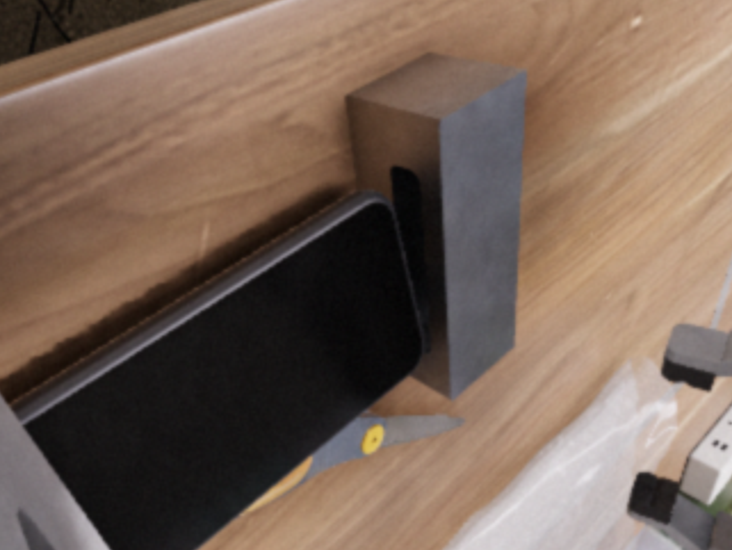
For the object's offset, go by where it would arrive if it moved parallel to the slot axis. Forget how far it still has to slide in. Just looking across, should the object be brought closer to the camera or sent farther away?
closer

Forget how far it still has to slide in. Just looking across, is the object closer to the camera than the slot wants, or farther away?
farther away

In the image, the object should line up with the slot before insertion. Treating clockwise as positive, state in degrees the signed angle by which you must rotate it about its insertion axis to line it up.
+9°

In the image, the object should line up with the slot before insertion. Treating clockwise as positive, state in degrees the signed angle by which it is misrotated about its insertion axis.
-9°
